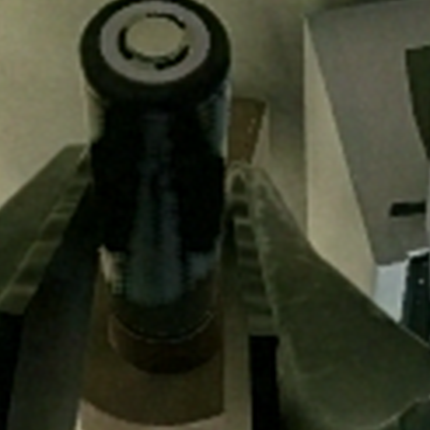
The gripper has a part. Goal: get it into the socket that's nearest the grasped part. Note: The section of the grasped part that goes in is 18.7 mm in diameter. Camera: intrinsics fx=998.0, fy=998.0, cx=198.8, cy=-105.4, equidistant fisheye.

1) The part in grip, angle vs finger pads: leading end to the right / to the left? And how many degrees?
0°

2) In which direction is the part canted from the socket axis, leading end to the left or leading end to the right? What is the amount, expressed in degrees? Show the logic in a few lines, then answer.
Leading end at (162, 297)
50 mm back along its center line: (158, 118)
If it were straight, that would be at (123, 94)
The difference has a component of 29.2 px to the right
At about 7.57 px/mm, that's 29.2 / 7.57 = 3.9 mm
Its tail end leans asin(3.9 / 50) = 4° that way, so its leading end points to the left
=> 4° left

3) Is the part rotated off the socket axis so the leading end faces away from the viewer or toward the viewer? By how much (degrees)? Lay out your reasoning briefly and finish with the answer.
Leading end at (162, 297)
50 mm back along its center line: (158, 118)
If it were straight, that would be at (123, 94)
The difference has a component of 27.5 px toward the viewer
At about 5.37 px/mm, that's 27.5 / 5.37 = 5.1 mm
Its tail end leans asin(5.1 / 50) = 6° that way, so its leading end points away from the viewer
=> 6° away

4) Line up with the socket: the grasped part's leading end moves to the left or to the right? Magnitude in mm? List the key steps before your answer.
Leading end at (162, 297), socket at (168, 321)
Gap along the axis ≈ 8.7 mm
Pushed straight in, it lands at (167, 323)
Its miss has a component of 1.6 px to the left
Scale that way ≈ 5.69 px/mm
Offset = 1.6 / 5.69 = 0.3 mm
=> 0.3 mm right

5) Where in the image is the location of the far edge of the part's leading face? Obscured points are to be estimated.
(154, 252)

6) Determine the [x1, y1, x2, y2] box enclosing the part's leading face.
[108, 251, 216, 345]

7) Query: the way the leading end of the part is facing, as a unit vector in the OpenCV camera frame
[-0.02, 0.78, 0.63]

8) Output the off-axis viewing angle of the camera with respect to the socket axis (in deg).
32

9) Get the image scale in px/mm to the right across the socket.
5.7

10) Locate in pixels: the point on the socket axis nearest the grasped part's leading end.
(163, 295)

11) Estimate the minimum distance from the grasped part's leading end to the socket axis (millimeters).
0.4
